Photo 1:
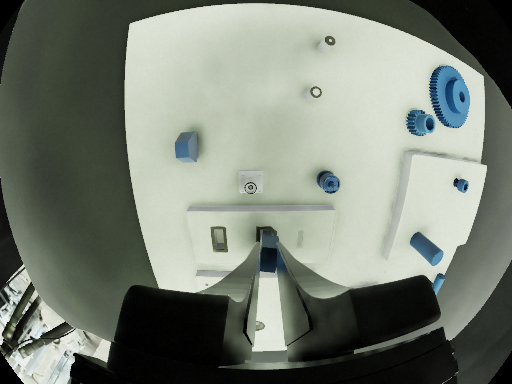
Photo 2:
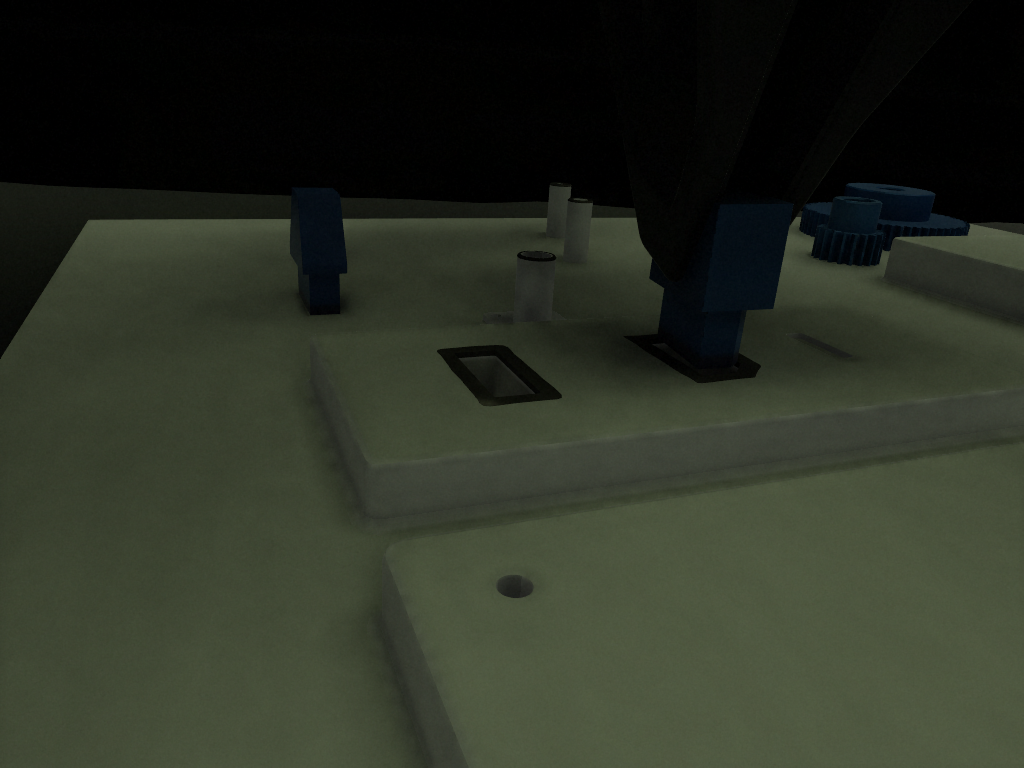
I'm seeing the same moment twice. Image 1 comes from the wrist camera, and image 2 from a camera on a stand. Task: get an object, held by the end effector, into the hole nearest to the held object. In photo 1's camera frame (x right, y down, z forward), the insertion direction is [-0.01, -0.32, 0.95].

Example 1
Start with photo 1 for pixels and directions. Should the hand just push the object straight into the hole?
Yes. It's lined up and straight, so slide it straight in.
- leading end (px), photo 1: (266, 239)
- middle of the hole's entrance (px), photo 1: (266, 239)
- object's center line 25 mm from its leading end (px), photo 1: (268, 258)
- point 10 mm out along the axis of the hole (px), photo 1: (267, 246)
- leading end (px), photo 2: (697, 351)
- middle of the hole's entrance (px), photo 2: (696, 354)
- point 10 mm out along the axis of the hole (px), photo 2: (705, 298)
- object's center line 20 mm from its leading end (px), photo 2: (715, 235)
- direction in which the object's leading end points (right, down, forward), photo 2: [-0.05, 0.93, 0.37]
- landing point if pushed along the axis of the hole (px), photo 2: (697, 354)
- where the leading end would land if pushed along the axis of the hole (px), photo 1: (266, 239)
